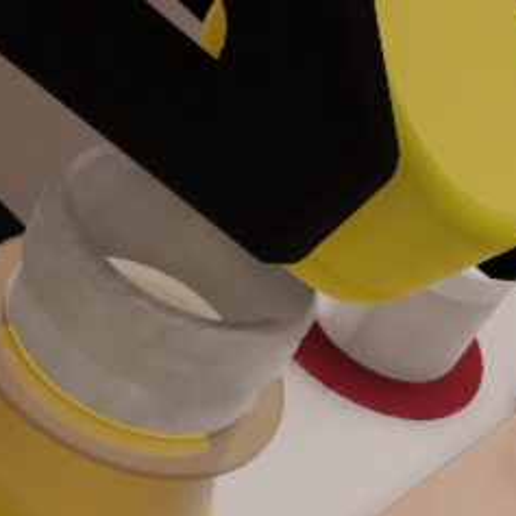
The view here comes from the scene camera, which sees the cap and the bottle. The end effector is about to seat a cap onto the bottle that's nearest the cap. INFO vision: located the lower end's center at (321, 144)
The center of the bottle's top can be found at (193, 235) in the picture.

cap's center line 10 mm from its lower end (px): (403, 105)
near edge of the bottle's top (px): (148, 310)
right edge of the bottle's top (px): (316, 306)
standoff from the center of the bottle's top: 11.9 mm
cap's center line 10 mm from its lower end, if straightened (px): (371, 58)
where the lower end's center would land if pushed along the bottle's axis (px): (267, 236)

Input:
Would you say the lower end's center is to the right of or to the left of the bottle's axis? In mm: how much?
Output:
6.0 mm right

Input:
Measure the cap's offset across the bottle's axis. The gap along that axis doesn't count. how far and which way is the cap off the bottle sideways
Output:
6.0 mm right

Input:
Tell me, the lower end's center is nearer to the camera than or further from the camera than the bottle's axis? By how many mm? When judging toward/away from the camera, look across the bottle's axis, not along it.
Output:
5.9 mm further

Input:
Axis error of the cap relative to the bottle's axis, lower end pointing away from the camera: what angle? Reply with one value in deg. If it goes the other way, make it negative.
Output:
+12
